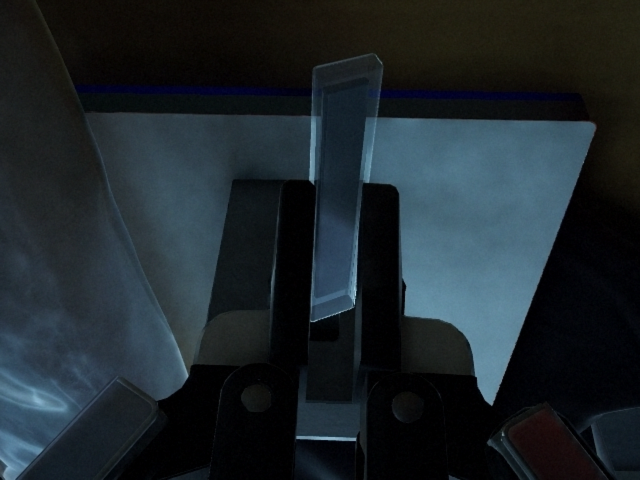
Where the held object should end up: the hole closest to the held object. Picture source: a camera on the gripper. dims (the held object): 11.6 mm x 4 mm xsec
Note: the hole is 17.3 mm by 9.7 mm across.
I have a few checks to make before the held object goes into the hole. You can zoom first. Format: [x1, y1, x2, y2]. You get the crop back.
[240, 130, 450, 340]
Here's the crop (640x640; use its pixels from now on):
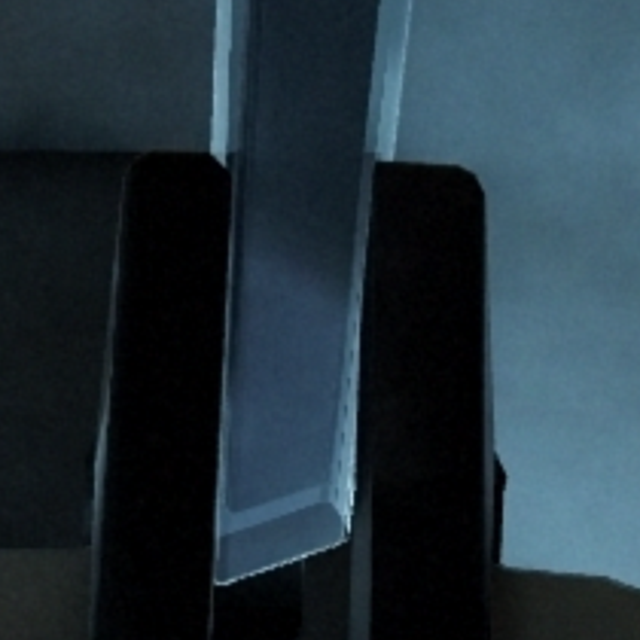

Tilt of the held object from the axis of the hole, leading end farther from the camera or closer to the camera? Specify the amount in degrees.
closer, 1.1°

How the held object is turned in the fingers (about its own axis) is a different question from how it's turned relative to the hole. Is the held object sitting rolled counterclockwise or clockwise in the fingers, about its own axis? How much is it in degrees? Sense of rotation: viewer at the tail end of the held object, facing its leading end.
counterclockwise, 26.2°

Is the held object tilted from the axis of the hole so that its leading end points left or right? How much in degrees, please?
left, 4.9°

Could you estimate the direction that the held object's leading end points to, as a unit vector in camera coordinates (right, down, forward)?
[-0.03, 0.65, 0.76]

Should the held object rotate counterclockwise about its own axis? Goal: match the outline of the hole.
no

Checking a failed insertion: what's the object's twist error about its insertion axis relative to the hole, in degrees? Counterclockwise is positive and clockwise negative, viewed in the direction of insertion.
27.1°

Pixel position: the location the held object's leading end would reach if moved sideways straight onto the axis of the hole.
[190, 546]

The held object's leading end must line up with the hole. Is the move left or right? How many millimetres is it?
left, 6.4 mm

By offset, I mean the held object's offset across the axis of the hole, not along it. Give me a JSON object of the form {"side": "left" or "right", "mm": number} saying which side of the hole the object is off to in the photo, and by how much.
{"side": "right", "mm": 6.4}

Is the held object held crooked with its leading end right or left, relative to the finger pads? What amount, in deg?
0.0°

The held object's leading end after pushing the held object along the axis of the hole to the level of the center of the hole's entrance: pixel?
[276, 592]

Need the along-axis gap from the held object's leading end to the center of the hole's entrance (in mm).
6.3 mm

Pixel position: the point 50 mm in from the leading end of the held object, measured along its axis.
[310, 67]

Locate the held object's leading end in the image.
[273, 548]

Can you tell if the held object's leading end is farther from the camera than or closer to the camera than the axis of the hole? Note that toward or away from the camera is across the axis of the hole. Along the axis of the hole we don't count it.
closer

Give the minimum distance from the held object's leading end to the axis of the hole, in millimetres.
6.5 mm
